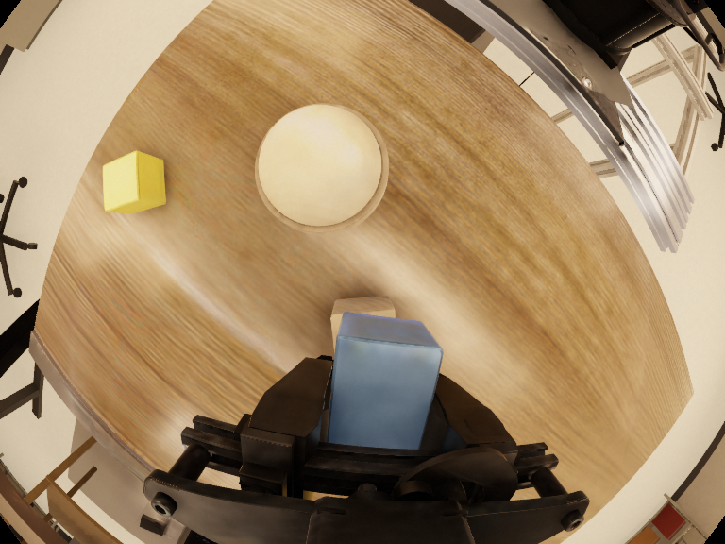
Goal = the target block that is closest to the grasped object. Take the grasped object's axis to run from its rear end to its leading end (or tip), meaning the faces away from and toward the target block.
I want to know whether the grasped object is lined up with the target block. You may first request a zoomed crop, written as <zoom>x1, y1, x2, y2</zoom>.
<zoom>240, 240, 520, 520</zoom>
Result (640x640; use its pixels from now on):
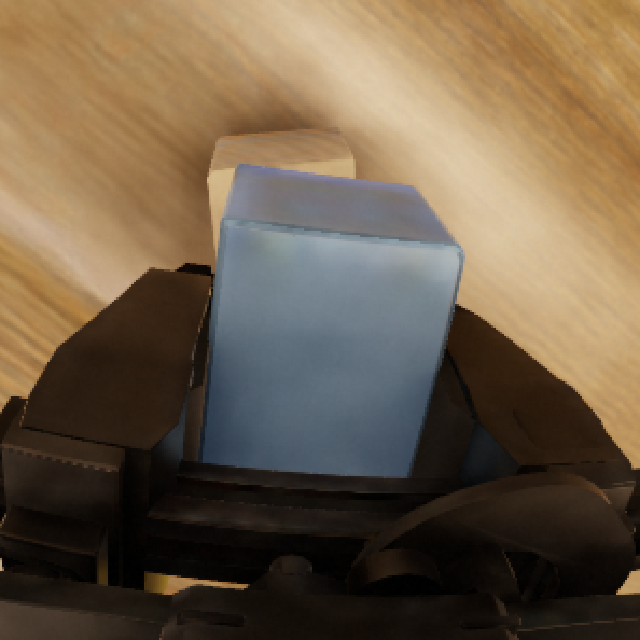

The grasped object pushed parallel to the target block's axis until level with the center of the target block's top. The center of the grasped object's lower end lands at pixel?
(297, 278)

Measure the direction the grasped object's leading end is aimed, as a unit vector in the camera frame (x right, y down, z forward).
[0.00, -0.09, 1.00]

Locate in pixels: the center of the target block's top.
(290, 301)

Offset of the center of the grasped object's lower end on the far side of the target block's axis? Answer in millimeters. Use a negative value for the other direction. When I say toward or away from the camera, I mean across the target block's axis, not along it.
-5

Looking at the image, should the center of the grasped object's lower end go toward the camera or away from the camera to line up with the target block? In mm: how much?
5 mm away

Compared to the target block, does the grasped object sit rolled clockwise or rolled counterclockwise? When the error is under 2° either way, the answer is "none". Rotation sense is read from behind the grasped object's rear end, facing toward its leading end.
clockwise

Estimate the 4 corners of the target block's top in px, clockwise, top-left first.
(205, 167), (356, 157), (364, 411), (233, 420)

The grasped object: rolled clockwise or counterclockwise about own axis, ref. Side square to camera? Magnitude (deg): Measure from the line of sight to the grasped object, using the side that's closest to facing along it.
11.7° clockwise

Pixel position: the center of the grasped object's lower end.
(304, 341)

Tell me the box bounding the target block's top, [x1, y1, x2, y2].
[205, 157, 364, 420]

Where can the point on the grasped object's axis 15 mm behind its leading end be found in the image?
(307, 386)

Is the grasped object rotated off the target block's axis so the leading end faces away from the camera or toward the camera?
away

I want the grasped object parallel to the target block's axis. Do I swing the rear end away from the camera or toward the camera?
away

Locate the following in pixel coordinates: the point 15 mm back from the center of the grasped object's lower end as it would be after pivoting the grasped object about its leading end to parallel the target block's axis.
(309, 389)
